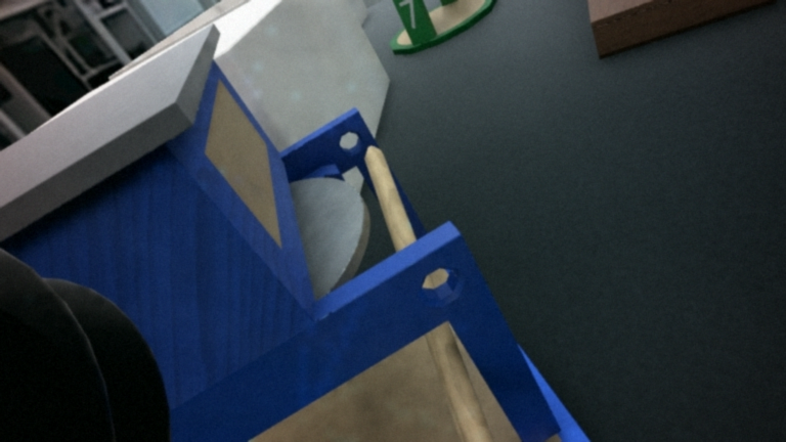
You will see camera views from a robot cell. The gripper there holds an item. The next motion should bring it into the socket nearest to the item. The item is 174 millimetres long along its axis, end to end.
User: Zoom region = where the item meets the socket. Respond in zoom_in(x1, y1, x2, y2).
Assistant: zoom_in(300, 80, 410, 190)
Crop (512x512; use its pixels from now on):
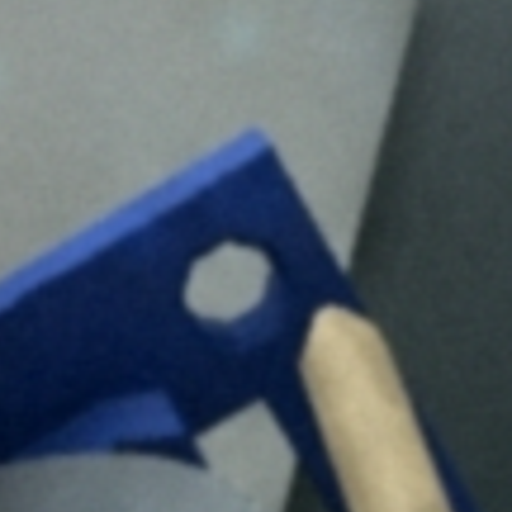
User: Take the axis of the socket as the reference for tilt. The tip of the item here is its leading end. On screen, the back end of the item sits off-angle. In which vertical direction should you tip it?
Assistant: Up
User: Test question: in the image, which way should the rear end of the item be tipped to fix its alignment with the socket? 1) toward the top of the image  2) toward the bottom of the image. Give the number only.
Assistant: 1
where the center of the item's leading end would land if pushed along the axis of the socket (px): (294, 269)
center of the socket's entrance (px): (234, 293)
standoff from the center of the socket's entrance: 15.9 mm
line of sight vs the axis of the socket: 22°
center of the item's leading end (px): (330, 320)
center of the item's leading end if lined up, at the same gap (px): (268, 346)
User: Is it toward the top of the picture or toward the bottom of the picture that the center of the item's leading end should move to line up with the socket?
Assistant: down
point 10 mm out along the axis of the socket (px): (255, 326)
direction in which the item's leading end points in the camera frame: [-0.25, -0.69, 0.68]
